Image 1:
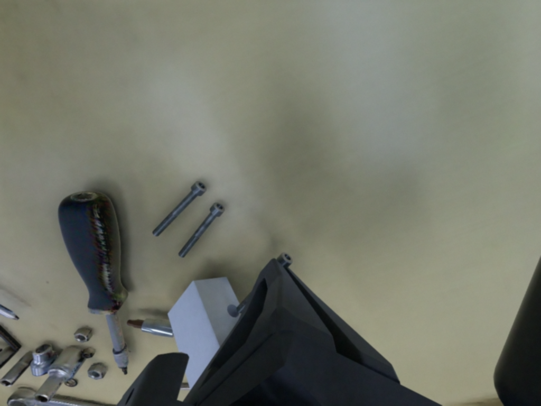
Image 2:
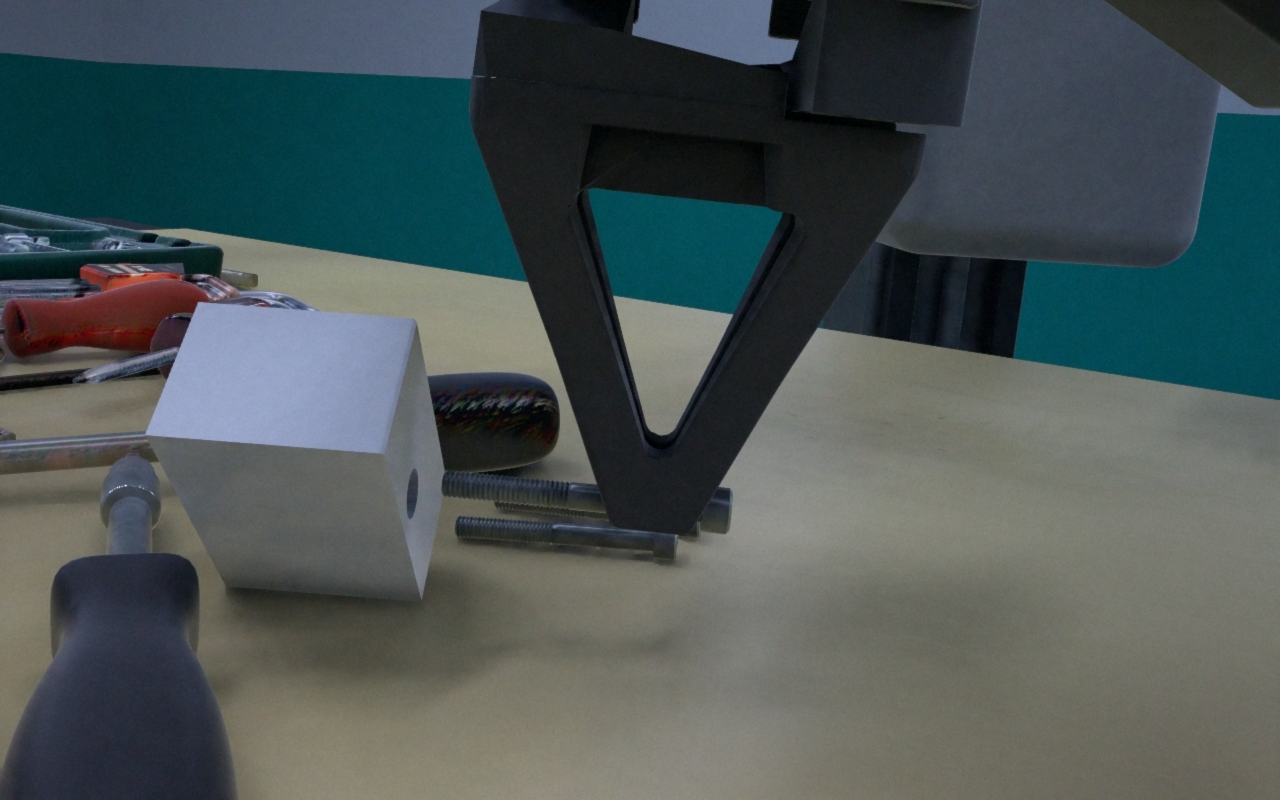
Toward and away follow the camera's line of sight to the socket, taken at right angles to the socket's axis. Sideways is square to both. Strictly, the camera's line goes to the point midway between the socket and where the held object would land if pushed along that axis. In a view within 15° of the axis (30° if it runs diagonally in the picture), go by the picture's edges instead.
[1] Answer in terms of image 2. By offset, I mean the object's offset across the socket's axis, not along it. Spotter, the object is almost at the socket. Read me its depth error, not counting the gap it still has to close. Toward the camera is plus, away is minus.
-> +2.3 mm

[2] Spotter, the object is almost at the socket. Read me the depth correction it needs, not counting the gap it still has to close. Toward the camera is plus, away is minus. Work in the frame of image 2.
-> -2.3 mm

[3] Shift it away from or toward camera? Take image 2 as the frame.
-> Away

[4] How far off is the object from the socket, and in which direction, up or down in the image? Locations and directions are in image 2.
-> 2.3 mm up
